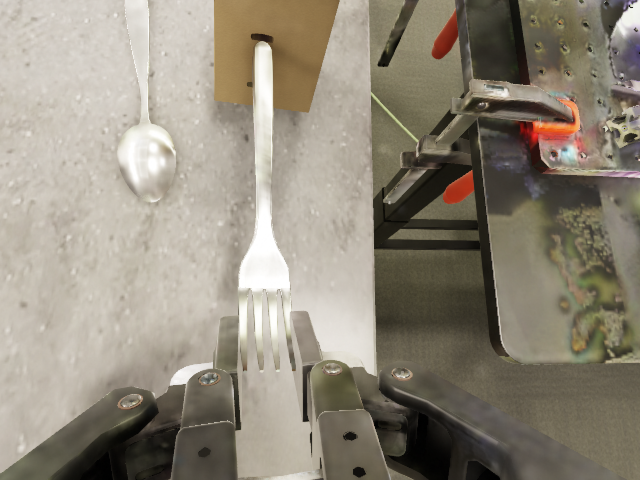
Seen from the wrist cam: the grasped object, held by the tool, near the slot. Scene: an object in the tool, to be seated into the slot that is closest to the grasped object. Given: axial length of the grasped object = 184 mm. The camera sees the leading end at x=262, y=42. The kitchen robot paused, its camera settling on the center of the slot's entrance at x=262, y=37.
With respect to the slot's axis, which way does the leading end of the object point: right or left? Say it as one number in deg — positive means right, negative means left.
-1.2

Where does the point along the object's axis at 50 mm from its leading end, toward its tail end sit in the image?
x=263, y=107

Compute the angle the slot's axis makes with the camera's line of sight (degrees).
36.8 degrees

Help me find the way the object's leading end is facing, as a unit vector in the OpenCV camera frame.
[-0.07, -0.89, 0.46]

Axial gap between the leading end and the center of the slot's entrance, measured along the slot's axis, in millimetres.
2.4 mm

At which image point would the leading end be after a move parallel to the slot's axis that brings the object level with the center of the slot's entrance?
x=262, y=40

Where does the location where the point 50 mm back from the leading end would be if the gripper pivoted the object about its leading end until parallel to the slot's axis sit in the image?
x=261, y=107
